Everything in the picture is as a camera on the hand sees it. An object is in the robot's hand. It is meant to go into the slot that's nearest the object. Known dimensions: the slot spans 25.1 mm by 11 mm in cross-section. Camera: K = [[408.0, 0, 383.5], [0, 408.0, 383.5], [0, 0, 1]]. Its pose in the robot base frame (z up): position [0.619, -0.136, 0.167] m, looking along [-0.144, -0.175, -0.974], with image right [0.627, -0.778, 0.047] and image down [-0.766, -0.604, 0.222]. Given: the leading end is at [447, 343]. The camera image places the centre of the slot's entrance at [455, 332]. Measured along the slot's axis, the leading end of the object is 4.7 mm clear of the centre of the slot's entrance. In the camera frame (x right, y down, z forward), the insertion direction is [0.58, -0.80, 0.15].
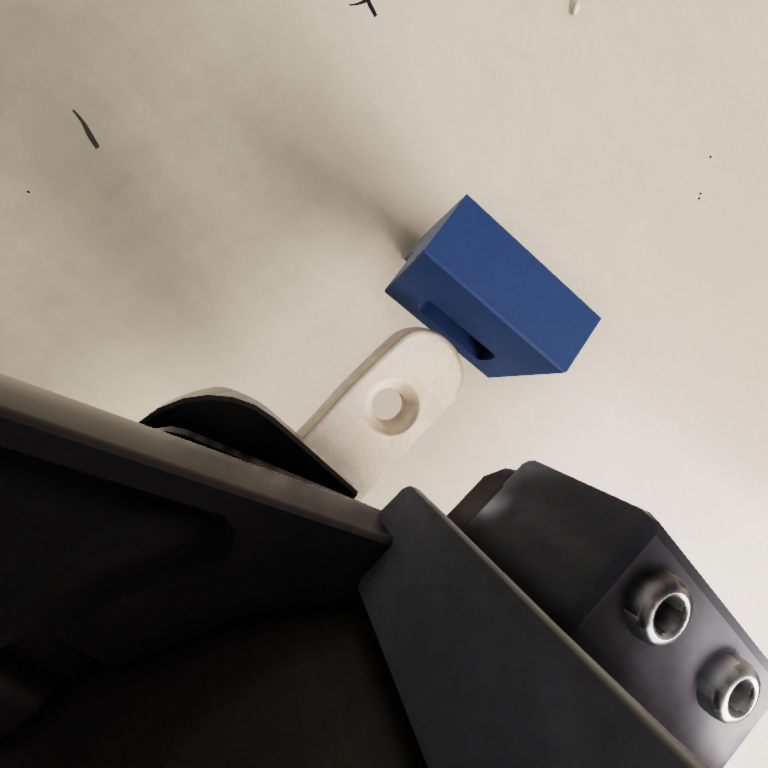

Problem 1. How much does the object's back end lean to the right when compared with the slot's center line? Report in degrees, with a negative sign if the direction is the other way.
-9

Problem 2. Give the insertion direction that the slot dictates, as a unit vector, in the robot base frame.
[0.95, 0.00, -0.30]

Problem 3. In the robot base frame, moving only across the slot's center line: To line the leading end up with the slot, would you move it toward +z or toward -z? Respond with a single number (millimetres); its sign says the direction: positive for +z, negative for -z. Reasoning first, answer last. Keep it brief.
Move to the right ≈ 0.0 mm, along [0.07, -0.97, 0.23]
Move further from the camera ≈ 2.2 mm, along [-0.29, -0.24, -0.93]
z: 0.0 × 0.23 + 2.2 × -0.93 = -2.0 mm
Answer: -2.0

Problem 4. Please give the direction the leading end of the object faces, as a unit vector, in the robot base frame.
[0.96, -0.14, -0.23]

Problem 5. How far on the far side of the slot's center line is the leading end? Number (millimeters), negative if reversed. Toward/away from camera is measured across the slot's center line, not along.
-2.2

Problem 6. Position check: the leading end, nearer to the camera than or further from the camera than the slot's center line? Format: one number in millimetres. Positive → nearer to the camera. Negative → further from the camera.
2.2

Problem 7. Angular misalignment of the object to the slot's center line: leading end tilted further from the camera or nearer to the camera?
nearer

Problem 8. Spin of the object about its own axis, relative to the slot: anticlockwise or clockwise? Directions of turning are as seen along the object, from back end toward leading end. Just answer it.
clockwise

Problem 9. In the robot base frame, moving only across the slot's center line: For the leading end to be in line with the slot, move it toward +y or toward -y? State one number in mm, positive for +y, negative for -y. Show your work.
Move to the right ≈ 0.0 mm, along [0.07, -0.97, 0.23]
Move further from the camera ≈ 2.2 mm, along [-0.29, -0.24, -0.93]
y: 0.0 × -0.97 + 2.2 × -0.24 = -0.5 mm
Answer: -0.5

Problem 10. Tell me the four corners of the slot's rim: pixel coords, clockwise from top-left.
[415, 307], [428, 298], [498, 358], [479, 361]

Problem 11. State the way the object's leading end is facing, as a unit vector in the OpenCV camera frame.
[0.70, -0.70, 0.11]

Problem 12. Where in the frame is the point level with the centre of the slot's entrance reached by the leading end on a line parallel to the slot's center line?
[457, 329]

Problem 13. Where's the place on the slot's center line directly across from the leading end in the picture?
[446, 345]
